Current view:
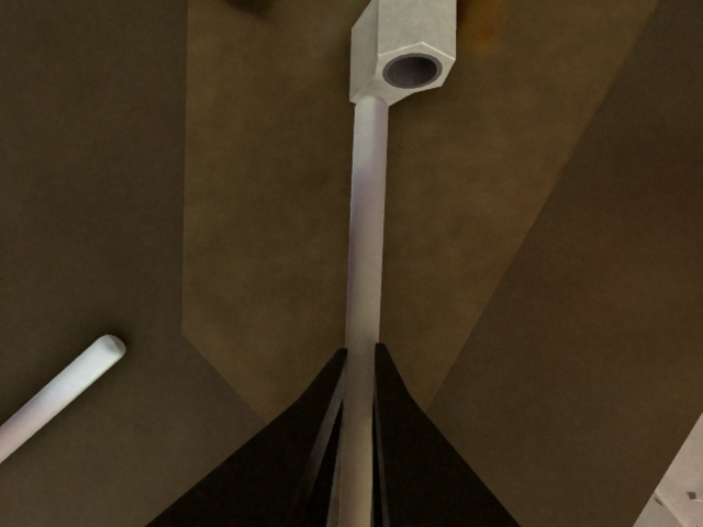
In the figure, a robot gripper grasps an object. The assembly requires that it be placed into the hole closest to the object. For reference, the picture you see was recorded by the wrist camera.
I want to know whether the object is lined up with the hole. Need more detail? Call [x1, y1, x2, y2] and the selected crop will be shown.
[270, 0, 500, 230]
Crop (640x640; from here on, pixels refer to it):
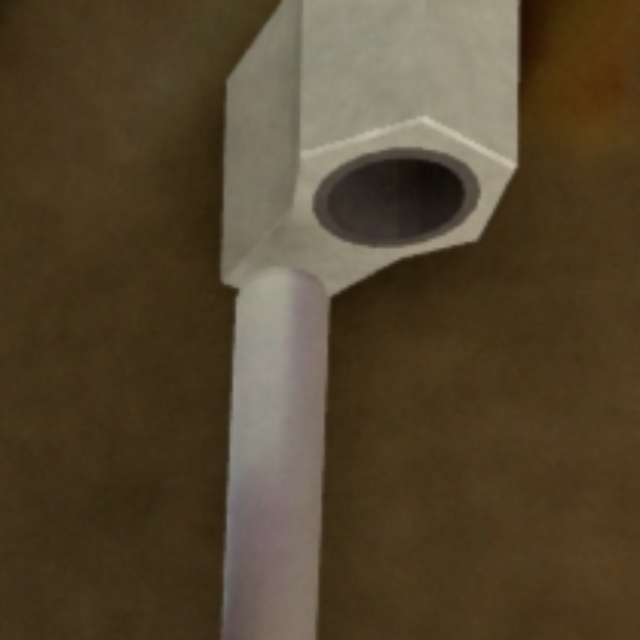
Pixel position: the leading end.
(283, 287)
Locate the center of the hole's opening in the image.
(395, 201)
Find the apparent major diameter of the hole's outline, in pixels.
138 px
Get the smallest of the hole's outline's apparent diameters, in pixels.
81 px
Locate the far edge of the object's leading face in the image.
(285, 312)
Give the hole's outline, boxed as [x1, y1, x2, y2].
[327, 157, 464, 240]
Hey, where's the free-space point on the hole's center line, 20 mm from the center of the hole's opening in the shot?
(392, 358)
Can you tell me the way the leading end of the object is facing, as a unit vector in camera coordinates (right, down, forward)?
[0.05, -0.99, 0.14]
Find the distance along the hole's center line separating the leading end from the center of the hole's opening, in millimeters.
9.1 mm
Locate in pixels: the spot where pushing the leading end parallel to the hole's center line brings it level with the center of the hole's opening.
(285, 218)
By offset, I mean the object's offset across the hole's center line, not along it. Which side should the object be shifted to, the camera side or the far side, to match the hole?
The camera side, 2.8 mm.
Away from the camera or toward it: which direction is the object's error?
Away from the camera.
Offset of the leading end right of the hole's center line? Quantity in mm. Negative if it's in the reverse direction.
-13.8
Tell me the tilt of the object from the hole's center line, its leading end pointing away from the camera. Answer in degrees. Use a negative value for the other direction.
+4.7
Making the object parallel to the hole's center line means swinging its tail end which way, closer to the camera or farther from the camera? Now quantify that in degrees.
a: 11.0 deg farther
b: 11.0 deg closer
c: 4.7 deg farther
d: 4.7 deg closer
c
